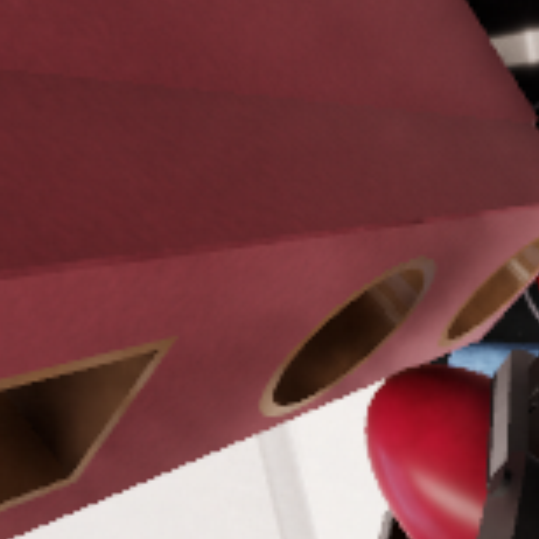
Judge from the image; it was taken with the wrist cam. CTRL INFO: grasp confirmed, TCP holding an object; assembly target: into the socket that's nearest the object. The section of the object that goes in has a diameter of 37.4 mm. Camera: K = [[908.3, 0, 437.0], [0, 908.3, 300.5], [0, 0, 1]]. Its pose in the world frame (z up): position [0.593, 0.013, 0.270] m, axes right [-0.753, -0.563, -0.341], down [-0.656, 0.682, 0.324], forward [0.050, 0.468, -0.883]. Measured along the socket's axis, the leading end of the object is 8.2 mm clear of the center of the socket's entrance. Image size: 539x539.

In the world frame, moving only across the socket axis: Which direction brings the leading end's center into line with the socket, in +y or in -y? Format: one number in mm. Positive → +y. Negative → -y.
-8.6
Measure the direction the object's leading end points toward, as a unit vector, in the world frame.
[1.00, 0.01, -0.03]
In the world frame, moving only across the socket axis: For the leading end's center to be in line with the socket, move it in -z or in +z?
+z
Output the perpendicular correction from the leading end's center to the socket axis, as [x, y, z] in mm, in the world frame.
[1.8, -8.6, 8.8]
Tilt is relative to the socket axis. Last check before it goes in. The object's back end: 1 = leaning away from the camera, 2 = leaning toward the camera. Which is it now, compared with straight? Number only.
1
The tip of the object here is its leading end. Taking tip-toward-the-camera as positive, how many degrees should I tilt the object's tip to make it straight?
-8 degrees
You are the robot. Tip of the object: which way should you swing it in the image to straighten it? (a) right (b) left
a
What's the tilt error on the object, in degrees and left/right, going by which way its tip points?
6° left
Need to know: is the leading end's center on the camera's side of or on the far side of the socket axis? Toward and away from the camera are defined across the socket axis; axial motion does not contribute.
Far side
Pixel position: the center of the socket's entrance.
(351, 338)
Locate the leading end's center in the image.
(379, 385)
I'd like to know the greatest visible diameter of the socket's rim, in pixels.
197
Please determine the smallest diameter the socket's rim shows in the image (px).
52
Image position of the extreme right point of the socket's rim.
(424, 273)
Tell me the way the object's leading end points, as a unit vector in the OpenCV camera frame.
[-0.75, -0.66, 0.08]
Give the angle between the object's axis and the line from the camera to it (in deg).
86
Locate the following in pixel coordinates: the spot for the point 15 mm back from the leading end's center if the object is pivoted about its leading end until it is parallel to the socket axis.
(428, 438)
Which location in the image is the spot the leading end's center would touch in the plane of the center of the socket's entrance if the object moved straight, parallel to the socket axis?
(354, 356)
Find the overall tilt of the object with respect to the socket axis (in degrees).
10
